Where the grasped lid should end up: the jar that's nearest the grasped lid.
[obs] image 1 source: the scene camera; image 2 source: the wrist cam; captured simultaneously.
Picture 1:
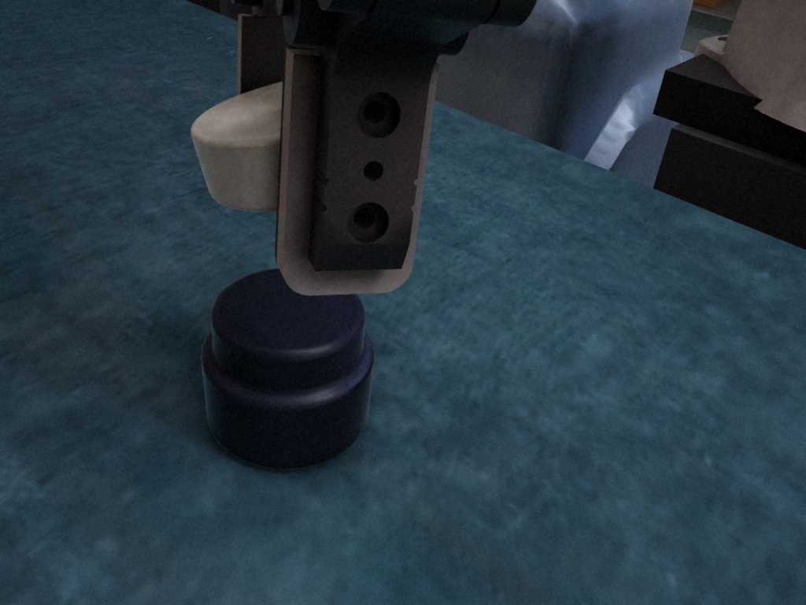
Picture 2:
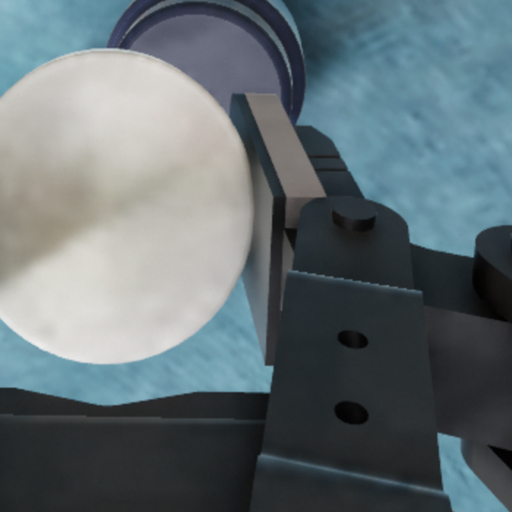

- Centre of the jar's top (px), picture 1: [289, 306]
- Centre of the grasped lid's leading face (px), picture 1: [316, 167]
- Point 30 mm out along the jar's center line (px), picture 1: [289, 185]
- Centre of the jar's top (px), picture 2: [197, 96]
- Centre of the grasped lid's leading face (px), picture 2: [106, 188]
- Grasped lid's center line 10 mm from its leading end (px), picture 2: [106, 200]
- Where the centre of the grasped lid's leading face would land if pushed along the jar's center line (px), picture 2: [141, 107]
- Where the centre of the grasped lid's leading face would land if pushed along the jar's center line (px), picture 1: [312, 331]

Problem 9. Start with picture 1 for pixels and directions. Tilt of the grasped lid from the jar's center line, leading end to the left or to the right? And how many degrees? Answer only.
Right, 14°

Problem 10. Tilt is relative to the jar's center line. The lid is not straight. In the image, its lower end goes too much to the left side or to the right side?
right

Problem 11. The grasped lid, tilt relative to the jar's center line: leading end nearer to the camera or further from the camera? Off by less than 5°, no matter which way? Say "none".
Nearer

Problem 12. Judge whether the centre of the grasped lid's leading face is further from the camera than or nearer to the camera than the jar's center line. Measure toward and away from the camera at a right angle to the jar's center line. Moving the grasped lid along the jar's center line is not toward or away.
Nearer

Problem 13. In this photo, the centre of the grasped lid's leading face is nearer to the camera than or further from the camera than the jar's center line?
Nearer
